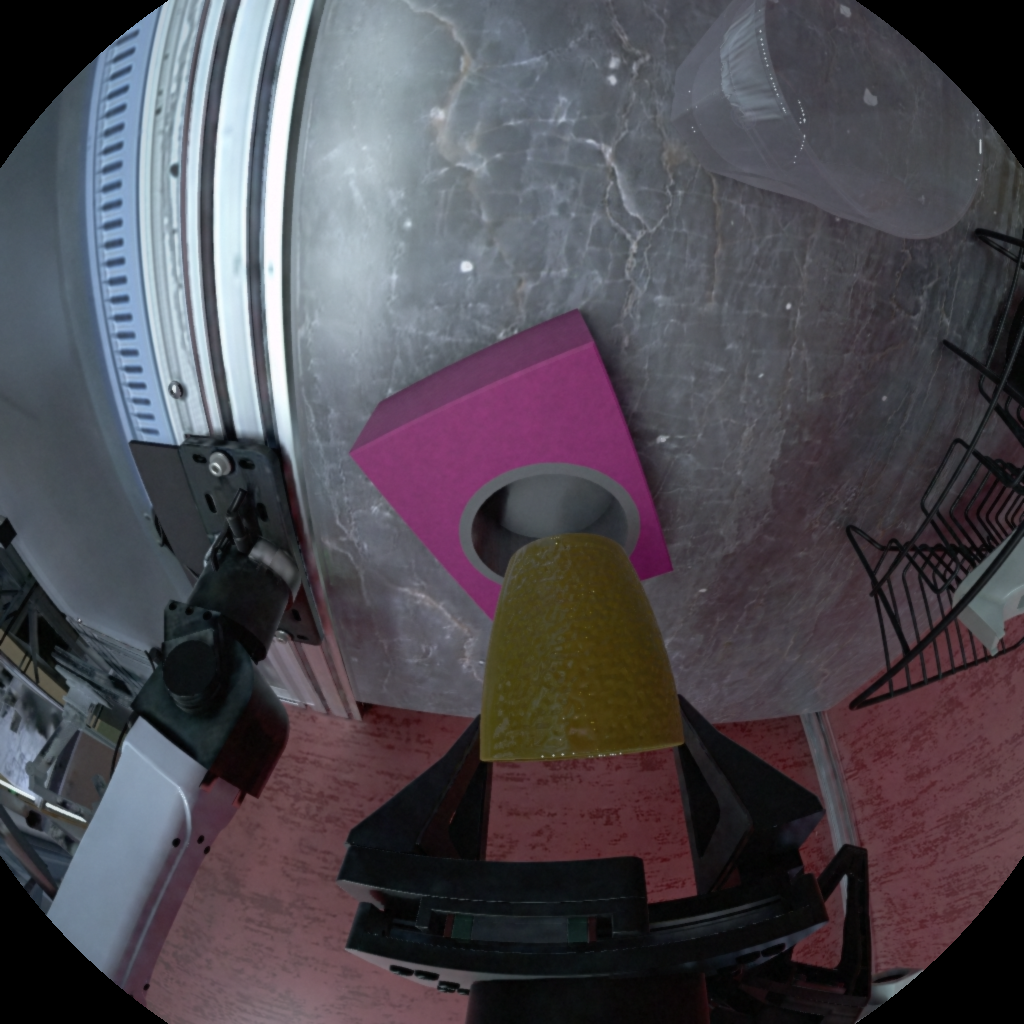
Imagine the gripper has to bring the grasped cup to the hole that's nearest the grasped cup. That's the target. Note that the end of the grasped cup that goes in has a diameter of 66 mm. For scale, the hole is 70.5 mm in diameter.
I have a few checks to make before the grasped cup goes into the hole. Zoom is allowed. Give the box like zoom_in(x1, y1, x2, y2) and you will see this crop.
zoom_in(350, 380, 750, 780)
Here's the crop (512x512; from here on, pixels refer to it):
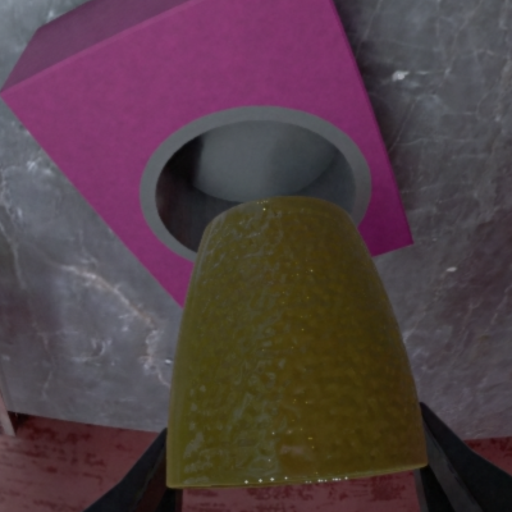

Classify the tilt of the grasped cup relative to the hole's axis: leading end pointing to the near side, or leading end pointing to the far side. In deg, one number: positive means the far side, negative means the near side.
-15

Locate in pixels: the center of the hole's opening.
[256, 202]

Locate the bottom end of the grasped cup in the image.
[278, 233]

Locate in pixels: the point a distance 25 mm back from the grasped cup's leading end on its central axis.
[284, 304]

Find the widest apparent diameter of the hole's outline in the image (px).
201

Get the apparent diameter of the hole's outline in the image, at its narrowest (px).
144

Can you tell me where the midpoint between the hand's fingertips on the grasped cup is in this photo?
[295, 437]

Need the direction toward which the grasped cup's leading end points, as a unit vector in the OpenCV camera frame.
[-0.02, -0.82, 0.57]

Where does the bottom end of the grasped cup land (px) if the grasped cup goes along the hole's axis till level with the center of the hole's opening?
[275, 201]

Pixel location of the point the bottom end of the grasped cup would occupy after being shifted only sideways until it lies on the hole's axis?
[258, 234]
